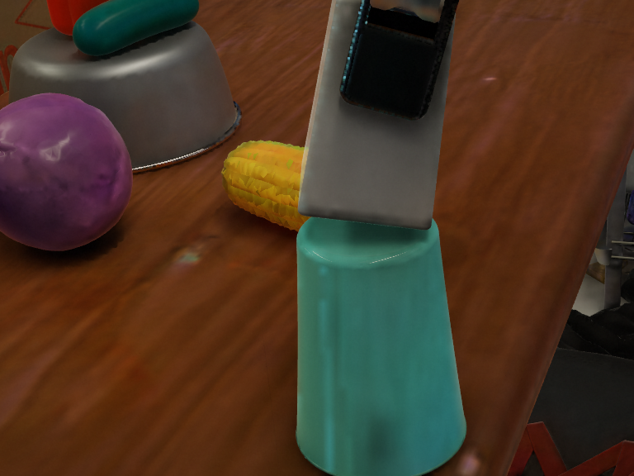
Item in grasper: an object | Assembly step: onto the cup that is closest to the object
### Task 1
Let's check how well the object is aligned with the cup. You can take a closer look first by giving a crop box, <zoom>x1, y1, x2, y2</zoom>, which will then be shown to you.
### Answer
<zoom>250, 50, 510, 310</zoom>
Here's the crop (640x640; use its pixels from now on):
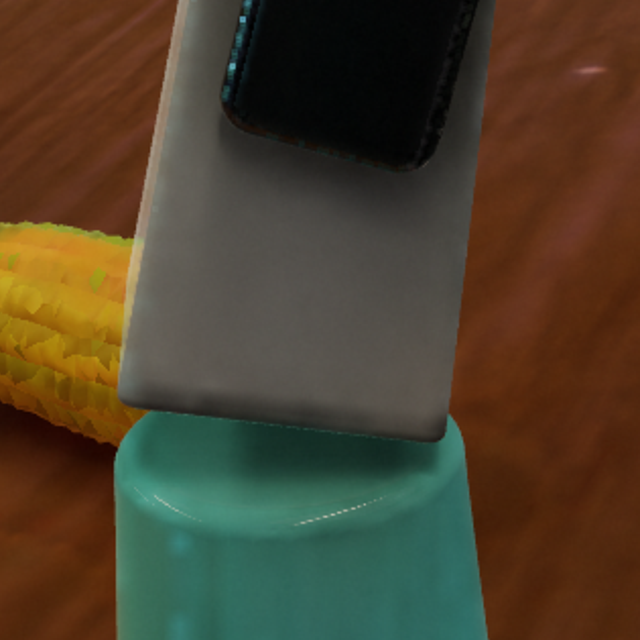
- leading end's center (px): (277, 362)
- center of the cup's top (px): (287, 437)
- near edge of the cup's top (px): (292, 519)
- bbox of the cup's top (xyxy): [117, 364, 459, 518]
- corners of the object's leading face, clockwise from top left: (126, 282), (424, 318), (445, 450), (114, 410)
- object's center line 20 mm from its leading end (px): (303, 192)
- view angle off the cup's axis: 64 degrees
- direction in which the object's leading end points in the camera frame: [-0.12, 0.89, 0.44]
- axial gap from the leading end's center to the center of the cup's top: 7 mm
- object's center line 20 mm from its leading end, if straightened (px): (265, 192)
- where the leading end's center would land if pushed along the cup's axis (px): (281, 415)
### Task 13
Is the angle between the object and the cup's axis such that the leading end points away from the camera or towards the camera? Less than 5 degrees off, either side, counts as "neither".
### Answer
neither
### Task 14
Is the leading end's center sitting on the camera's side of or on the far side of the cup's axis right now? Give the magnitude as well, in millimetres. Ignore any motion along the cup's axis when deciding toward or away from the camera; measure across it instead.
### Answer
far side, 6 mm
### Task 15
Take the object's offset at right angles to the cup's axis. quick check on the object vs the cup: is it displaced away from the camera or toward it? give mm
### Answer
away from the camera, 6 mm
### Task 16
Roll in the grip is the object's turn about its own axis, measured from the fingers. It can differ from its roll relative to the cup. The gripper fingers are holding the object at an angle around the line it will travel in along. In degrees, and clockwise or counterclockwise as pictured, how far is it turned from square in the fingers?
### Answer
8 degrees, counterclockwise
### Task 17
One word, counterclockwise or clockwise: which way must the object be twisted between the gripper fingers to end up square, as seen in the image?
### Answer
clockwise
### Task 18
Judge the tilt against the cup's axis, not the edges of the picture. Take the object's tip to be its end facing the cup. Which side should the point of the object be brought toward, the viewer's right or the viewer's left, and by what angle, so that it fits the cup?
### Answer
The viewer's right, 12°
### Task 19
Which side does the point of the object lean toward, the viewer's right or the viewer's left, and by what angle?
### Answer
The viewer's left, 12°
